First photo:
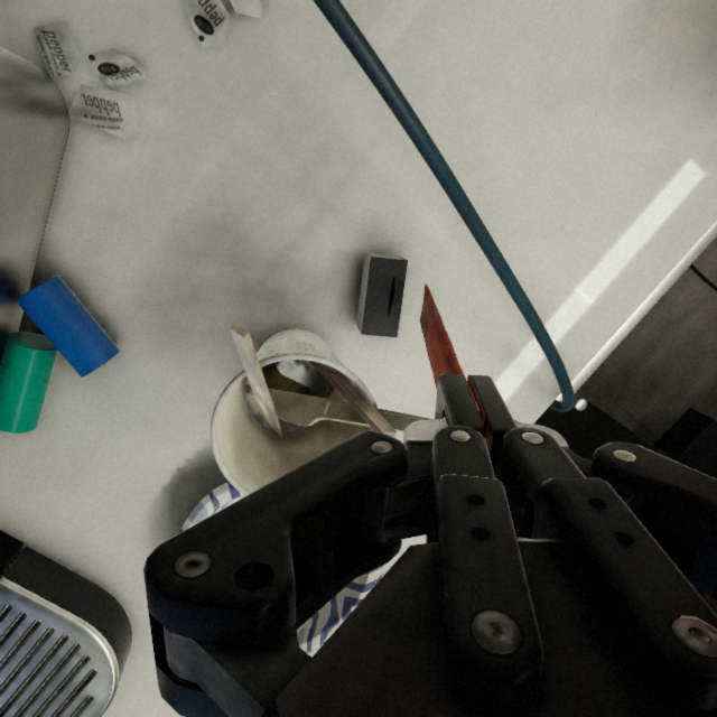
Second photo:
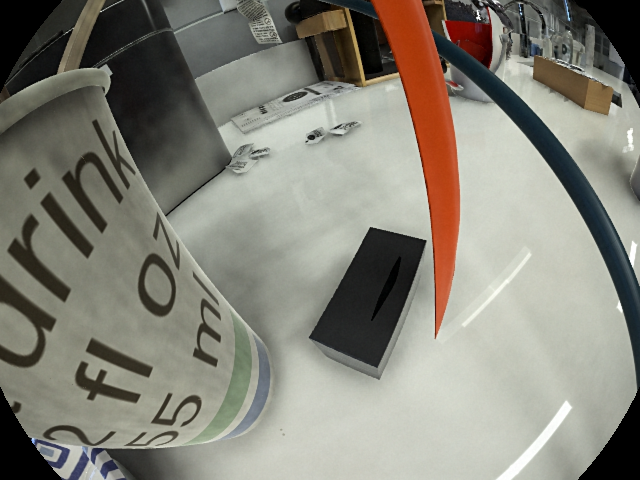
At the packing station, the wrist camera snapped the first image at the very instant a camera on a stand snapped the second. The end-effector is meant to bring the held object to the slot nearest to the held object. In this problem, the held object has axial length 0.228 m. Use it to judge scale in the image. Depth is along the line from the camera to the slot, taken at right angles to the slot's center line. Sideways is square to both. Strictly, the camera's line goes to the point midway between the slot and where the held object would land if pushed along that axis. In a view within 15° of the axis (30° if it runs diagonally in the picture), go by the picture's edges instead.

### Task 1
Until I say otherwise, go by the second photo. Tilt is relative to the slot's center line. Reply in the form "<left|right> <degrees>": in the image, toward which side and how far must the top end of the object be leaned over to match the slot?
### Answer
right 9.9
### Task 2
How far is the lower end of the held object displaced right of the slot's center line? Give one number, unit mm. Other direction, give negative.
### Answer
20.3
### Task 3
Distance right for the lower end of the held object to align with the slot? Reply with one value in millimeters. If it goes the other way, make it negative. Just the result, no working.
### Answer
-20.3
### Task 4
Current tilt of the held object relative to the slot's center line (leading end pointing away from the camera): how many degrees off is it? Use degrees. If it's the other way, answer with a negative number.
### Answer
-0.8
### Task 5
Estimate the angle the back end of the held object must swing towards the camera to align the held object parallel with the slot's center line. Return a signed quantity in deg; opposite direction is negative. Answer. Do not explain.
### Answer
0.8
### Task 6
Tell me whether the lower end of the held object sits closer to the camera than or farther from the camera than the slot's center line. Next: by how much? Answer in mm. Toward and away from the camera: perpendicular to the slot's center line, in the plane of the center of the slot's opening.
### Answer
Closer, 3.4 mm
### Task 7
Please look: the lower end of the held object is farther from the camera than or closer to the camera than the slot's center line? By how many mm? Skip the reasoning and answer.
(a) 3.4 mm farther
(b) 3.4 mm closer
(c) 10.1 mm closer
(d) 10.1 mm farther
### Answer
b
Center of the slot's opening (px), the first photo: (391, 297)
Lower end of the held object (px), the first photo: (423, 302)
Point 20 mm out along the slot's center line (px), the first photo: (397, 303)
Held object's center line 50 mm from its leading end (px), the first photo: (428, 317)
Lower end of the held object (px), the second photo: (446, 302)
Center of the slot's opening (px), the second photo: (388, 286)
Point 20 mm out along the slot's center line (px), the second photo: (387, 251)
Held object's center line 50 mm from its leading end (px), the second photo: (442, 156)
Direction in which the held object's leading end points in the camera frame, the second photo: [0.38, 0.67, 0.64]
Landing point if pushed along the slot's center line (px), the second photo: (444, 306)
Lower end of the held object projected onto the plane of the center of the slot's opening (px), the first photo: (422, 301)
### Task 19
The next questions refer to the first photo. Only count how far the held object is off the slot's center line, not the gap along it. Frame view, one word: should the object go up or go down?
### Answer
up
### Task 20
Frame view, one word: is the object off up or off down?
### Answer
down
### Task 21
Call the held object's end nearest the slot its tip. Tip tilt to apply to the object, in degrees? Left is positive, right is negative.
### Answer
+9.9°
